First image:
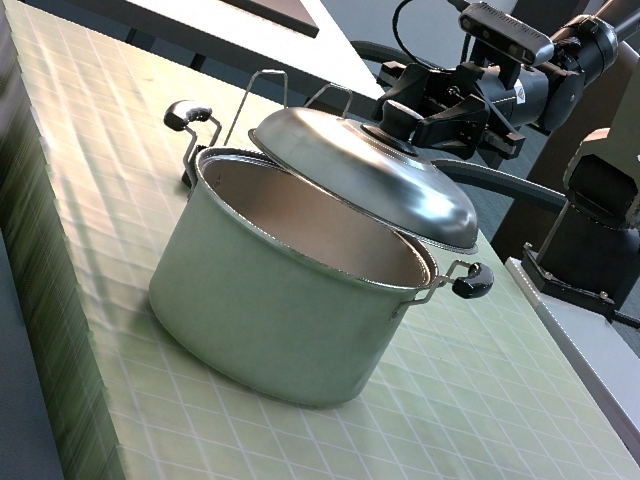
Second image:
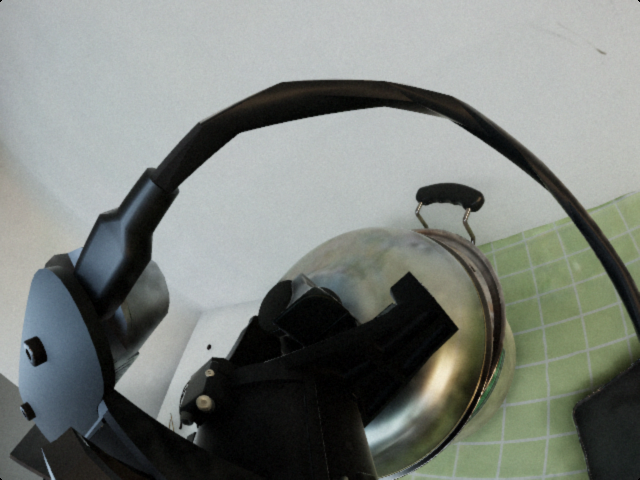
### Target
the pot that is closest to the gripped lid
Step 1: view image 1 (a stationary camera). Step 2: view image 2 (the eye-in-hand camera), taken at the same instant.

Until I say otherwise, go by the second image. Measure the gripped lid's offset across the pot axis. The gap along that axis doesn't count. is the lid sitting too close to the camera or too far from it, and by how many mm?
too close to the camera, 12.4 mm
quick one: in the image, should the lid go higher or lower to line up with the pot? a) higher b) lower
a
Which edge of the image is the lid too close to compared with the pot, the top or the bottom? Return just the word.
bottom
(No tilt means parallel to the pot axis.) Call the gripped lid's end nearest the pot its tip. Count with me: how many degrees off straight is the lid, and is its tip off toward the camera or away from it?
7 degrees, away from the camera.
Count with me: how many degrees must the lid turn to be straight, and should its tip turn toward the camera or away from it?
7 degrees, toward the camera.
